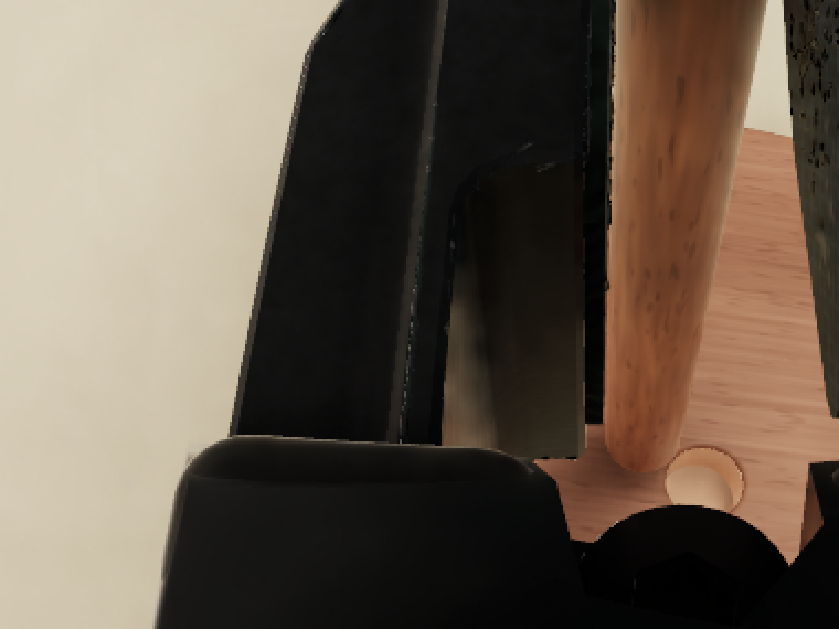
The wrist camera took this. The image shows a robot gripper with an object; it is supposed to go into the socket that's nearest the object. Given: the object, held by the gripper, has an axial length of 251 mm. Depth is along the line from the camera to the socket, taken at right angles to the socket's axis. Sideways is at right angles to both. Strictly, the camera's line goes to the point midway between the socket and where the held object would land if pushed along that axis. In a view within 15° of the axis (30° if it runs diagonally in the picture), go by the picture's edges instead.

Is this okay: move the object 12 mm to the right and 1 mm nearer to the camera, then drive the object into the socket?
Not yet. Swing the object's back end 3° to the right and 6° further from the camera, pivoting on its bottom. Then make that move, and slide it straight in.
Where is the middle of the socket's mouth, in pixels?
[705, 481]
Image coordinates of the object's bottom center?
[642, 437]
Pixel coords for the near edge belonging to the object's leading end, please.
[628, 470]
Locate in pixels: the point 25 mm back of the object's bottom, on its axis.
[648, 393]
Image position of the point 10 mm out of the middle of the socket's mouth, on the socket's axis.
[714, 461]
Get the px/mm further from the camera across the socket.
5.6
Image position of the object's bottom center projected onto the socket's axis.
[710, 469]
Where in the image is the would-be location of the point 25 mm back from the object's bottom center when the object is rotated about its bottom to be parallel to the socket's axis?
[662, 379]
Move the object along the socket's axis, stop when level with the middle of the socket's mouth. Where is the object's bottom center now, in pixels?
[638, 450]
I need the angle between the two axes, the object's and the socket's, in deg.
7
